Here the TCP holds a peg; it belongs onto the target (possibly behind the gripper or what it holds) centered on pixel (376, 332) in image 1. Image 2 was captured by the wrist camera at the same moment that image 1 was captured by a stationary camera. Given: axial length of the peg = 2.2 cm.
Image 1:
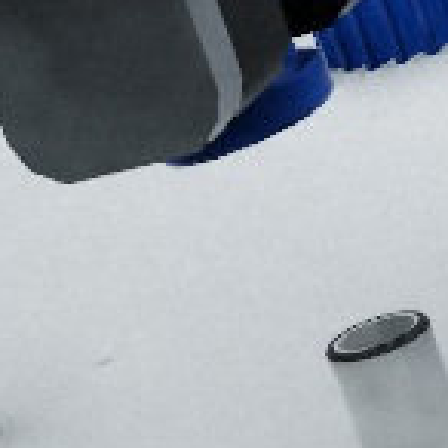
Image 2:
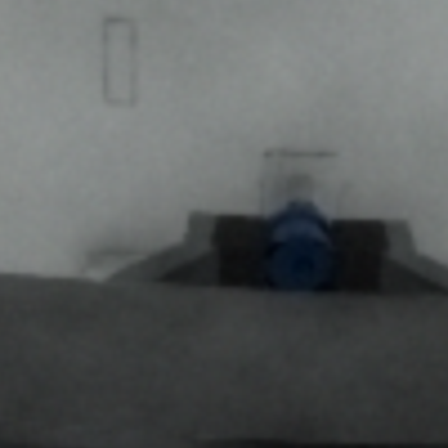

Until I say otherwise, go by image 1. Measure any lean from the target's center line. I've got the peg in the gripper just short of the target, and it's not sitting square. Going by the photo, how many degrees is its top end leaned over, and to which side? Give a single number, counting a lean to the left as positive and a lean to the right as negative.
4°
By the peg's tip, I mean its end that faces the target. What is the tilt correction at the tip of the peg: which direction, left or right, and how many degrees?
Left, 4°
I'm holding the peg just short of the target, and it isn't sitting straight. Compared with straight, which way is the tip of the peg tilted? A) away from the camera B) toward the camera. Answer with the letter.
B
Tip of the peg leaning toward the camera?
Yes
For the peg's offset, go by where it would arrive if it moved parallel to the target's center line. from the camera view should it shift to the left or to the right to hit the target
to the right
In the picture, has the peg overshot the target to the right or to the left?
It has overshot to the left.
